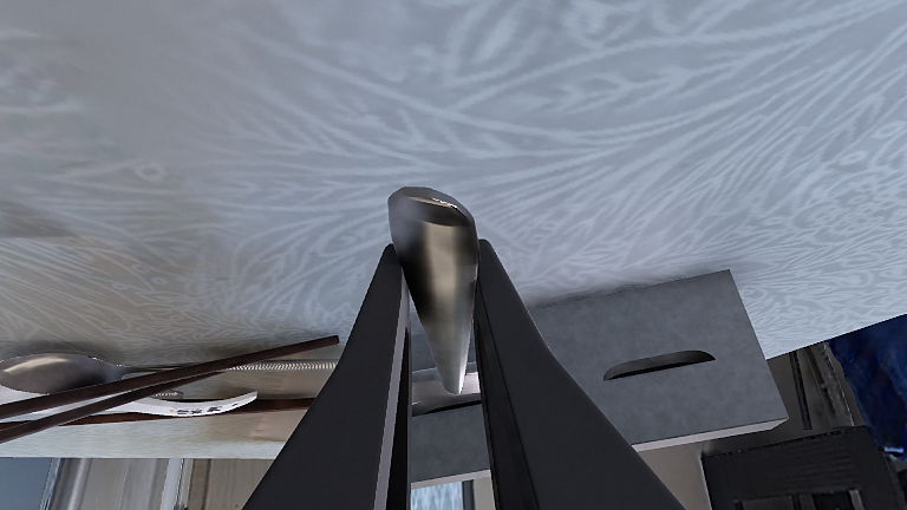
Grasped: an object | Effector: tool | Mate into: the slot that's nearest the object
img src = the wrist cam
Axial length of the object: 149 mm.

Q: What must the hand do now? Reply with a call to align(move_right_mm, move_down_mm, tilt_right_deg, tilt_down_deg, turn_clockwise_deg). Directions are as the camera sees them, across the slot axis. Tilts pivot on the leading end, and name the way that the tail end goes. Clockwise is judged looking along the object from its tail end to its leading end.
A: align(-0.8, 0.6, -12, -4, 0)
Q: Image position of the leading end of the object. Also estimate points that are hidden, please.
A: (452, 396)
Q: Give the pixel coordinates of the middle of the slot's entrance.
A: (454, 401)
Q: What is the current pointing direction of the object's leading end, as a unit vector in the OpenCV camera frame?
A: [0.02, 0.38, 0.93]
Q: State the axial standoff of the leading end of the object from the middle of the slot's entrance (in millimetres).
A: 7.2 mm
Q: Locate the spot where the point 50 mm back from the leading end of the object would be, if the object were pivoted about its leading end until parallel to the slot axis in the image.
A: (415, 362)
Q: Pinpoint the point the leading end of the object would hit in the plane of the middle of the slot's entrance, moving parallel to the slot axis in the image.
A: (456, 400)
